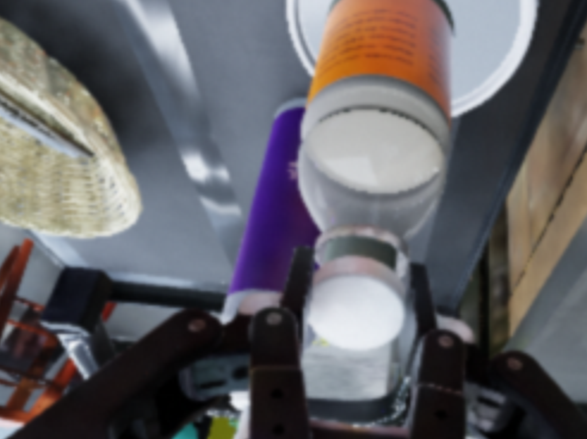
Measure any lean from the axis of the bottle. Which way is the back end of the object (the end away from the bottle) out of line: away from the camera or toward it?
Toward it

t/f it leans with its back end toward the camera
true
